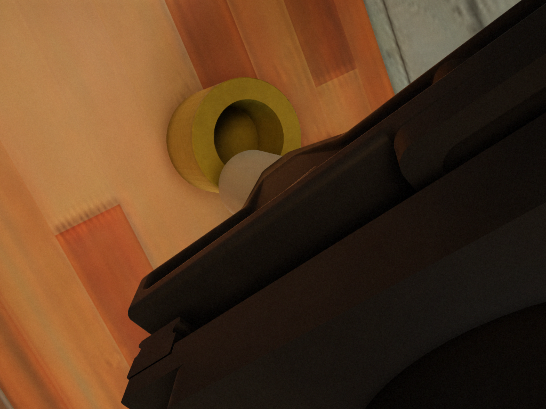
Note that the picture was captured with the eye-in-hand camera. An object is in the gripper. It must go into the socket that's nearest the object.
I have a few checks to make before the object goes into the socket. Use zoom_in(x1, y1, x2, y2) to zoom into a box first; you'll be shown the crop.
zoom_in(80, 40, 400, 360)
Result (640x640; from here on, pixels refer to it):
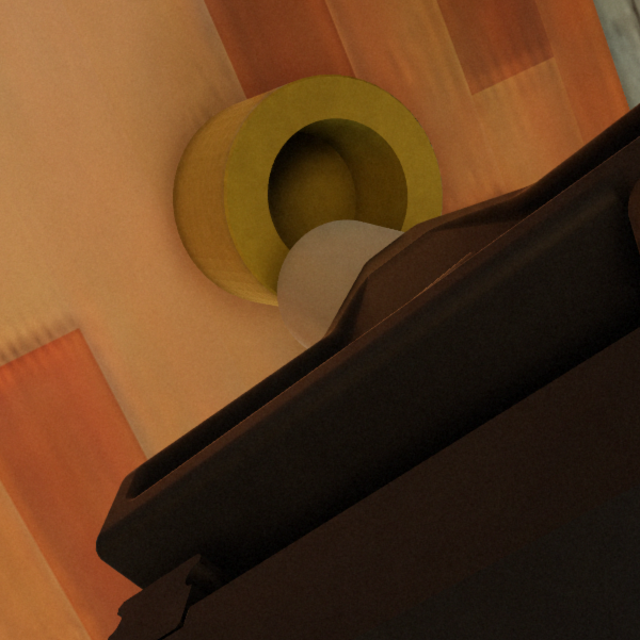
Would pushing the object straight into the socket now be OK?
No. Tilt the object's rear end 5° toward the top of the picture and 7° further from the camera, pivoting on its leading end. Move the object 0.0195 m toward the top of the picture. Then slide it straight in.
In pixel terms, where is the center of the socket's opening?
[340, 196]
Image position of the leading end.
[344, 289]
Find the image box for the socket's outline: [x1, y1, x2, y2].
[267, 118, 407, 272]
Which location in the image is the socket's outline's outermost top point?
[340, 118]
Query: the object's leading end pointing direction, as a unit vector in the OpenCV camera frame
[-0.34, -0.18, 0.92]
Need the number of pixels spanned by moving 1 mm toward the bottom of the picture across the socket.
4.8
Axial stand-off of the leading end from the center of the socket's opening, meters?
0.0043 m
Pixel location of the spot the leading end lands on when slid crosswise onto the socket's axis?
[348, 195]
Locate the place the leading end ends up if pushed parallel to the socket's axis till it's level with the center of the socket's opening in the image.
[336, 288]
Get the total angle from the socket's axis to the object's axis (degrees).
8°
